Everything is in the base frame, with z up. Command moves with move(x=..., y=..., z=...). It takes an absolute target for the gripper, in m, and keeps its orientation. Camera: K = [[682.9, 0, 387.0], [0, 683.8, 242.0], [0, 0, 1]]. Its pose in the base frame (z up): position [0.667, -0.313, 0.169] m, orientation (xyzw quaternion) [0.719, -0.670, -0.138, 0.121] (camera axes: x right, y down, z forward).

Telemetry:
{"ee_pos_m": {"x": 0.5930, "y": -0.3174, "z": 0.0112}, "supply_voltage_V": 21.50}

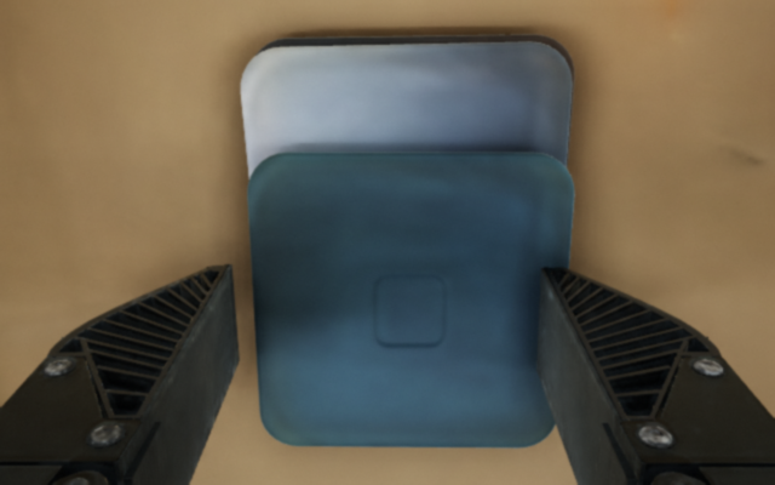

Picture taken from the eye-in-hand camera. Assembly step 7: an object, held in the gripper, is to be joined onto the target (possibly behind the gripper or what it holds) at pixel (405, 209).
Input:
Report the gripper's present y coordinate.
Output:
-0.3174
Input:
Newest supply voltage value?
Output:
21.50 V
